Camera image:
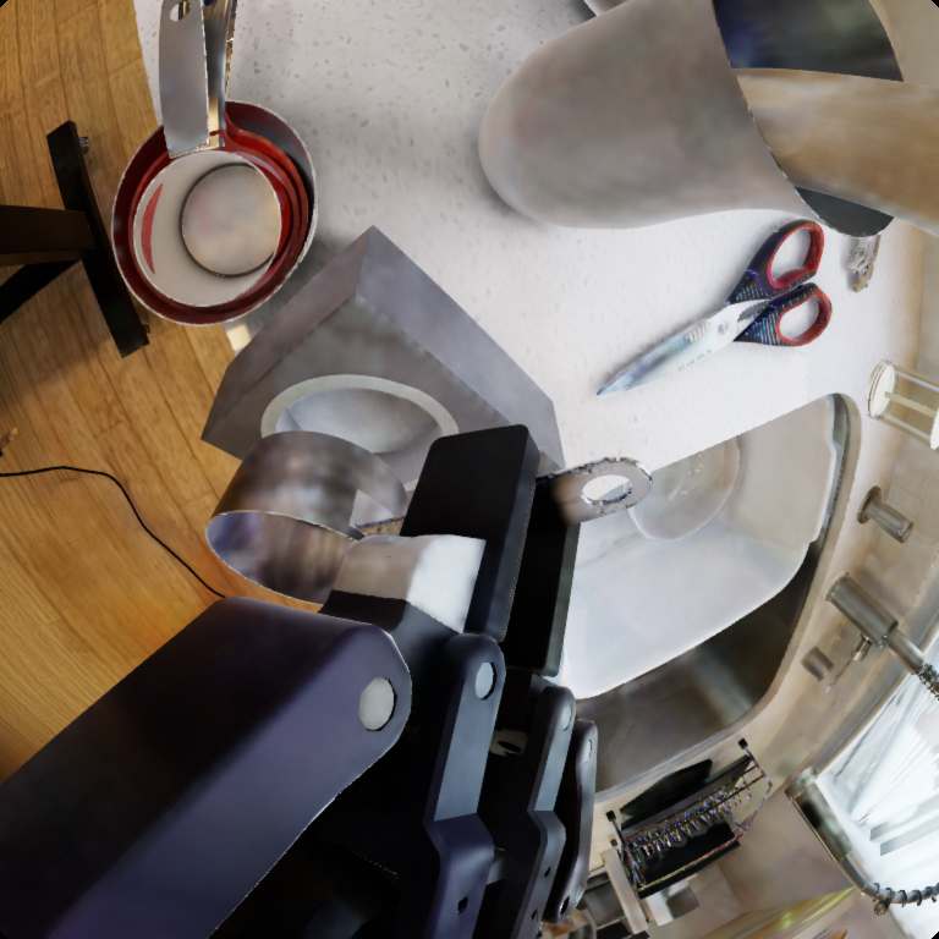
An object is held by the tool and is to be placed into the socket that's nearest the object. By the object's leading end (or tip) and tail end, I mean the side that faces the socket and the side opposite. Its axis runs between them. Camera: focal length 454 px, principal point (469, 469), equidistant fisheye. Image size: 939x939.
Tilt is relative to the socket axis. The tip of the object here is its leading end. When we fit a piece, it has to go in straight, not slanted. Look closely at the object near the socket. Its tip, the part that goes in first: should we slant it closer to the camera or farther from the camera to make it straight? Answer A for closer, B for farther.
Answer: A
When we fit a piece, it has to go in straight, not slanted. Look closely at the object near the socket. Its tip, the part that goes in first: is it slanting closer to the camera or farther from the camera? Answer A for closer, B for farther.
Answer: B
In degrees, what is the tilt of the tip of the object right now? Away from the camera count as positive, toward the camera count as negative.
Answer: +3°
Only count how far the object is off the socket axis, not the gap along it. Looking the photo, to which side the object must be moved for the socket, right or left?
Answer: Right
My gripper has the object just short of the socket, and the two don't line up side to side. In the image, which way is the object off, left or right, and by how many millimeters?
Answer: Left, 9.3 mm
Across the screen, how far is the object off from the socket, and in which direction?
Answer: 9.3 mm to the left
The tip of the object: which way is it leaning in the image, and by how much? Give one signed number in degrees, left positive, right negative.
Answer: -8°
